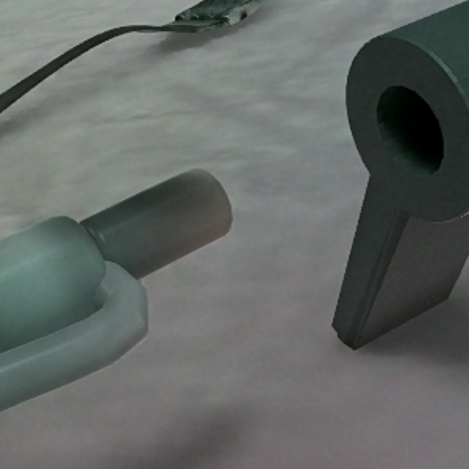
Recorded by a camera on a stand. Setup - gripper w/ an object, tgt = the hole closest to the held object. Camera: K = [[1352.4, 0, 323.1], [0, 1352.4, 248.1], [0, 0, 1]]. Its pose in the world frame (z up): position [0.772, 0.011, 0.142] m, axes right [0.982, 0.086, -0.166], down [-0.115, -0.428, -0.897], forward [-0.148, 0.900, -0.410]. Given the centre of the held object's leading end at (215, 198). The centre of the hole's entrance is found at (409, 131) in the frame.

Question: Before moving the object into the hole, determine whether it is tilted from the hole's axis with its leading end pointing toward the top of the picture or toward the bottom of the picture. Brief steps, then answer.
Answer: Leading end at (215, 198)
30 mm back along its center line: (33, 294)
If it were straight, that would be at (28, 281)
The difference has a component of 13.9 px toward the bottom of the picture
At about 7.7 px/mm, that's 13.9 / 7.7 = 1.8 mm
Its tail end leans asin(1.8 / 30) = 3° that way, so its leading end points toward the top of the picture
Answer: Up

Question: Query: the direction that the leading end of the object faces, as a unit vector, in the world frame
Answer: [0.71, 0.70, 0.06]

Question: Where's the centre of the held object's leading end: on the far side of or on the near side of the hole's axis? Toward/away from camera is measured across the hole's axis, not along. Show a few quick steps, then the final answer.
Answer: Leading end at (215, 198), hole at (409, 131)
Gap along the axis ≈ 32.6 mm
Pushed straight in, it lands at (386, 121)
Its miss has a component of 17.4 px to the far side
Scale that way ≈ 3.9 px/mm
Offset = 17.4 / 3.9 = 4.5 mm
Answer: Far side

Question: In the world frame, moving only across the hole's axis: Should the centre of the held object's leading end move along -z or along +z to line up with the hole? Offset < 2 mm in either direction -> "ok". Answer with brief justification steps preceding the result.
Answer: Move toward the bottom of the picture ≈ 2.8 mm, along [0.29, -0.30, -0.91]
Move to the far side ≈ -4.5 mm, along [-0.63, 0.65, -0.42]
z: 2.8 × -0.91 + -4.5 × -0.42 = -0.7 mm
Answer: ok

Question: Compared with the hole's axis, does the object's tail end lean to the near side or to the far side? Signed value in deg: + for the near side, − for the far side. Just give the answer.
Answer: -1
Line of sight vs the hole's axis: 53 degrees
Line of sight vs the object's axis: 63 degrees
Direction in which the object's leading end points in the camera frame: [0.75, -0.44, 0.50]
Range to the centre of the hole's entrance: 20.6 cm
